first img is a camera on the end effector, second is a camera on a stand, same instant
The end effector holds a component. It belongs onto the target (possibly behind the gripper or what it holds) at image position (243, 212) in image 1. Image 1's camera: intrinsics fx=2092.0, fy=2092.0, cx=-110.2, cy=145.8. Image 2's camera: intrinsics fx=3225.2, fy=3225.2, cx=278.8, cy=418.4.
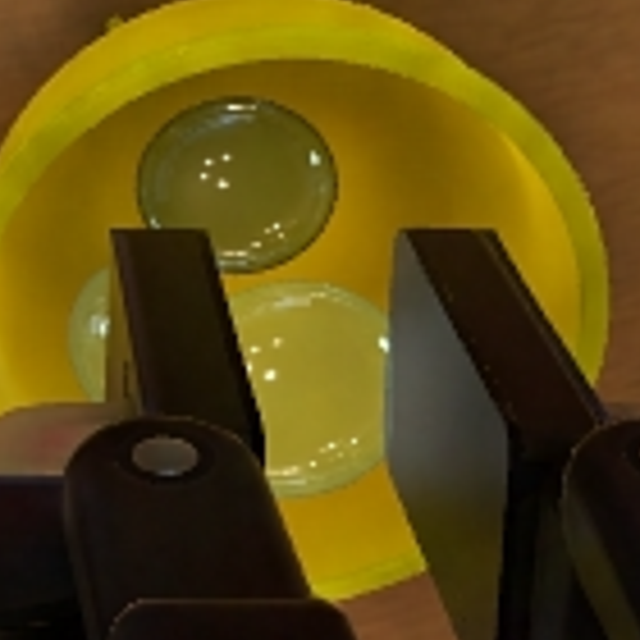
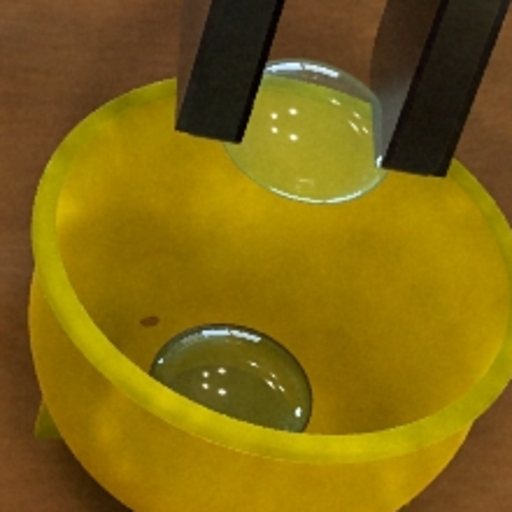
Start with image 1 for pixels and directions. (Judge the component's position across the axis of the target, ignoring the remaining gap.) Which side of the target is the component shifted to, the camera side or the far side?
The camera side, 2.0 mm.
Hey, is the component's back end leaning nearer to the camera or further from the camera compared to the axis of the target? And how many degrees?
2.5 degrees further
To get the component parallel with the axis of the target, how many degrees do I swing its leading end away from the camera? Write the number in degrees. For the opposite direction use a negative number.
2.5
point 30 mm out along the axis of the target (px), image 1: [288, 360]
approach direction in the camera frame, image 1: [0.02, -0.40, 0.92]
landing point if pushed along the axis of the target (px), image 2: [232, 348]
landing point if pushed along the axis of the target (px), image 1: [232, 197]
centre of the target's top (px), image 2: [241, 360]
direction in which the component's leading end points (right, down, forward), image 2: [-0.25, 0.60, 0.76]
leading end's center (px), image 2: [301, 147]
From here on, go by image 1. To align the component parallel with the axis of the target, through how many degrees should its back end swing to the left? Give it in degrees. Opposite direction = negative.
0.0
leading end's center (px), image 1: [285, 374]
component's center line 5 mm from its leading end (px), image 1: [294, 406]
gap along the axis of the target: 35.3 mm
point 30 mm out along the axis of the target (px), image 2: [300, 191]
